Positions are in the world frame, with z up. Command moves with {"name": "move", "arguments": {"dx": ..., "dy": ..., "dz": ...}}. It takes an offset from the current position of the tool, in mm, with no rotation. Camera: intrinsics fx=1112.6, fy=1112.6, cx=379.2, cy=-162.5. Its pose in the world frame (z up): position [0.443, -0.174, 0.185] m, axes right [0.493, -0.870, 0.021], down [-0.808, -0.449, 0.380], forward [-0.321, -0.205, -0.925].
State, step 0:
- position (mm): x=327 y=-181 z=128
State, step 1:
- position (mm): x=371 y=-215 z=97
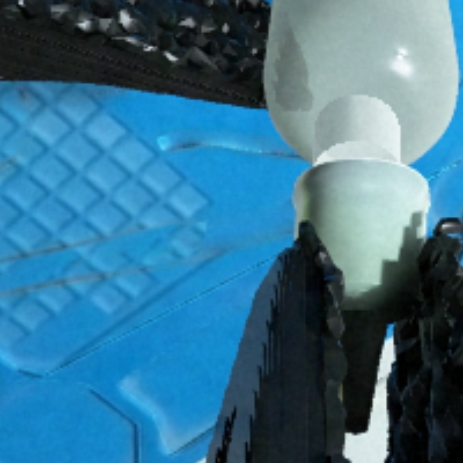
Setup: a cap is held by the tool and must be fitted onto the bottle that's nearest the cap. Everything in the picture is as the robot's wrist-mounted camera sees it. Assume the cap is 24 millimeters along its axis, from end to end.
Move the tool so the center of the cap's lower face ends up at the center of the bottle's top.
{"name": "move", "arguments": {"dx": -6, "dy": -3, "dz": -11}}
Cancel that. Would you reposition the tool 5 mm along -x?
{"name": "move", "arguments": {"dx": -5, "dy": 0, "dz": 0}}
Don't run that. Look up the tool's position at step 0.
x=327 y=-181 z=128
